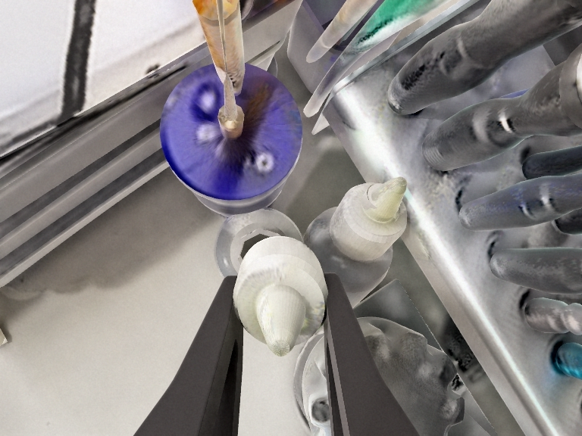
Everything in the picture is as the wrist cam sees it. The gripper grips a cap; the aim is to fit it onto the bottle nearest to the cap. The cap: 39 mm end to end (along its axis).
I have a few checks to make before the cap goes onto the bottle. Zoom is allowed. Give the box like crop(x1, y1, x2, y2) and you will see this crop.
crop(180, 200, 400, 420)
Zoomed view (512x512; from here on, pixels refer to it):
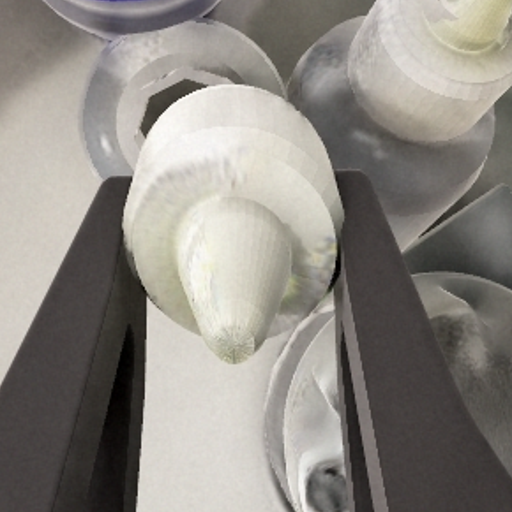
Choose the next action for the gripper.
Tilt the cap's tail end 4° right and 12° toward the top of the picture, pivoting on its leading end. Move the cap 5.1 mm left and 3.3 mm toward the top of the picture. Then push it straight on.
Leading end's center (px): (234, 176)
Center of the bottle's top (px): (189, 134)
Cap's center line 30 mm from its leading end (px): (227, 287)
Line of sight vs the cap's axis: 19°
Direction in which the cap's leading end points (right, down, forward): [0.00, -0.20, 0.98]
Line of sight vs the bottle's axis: 5°
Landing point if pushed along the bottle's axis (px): (227, 158)
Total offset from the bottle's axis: 6.1 mm
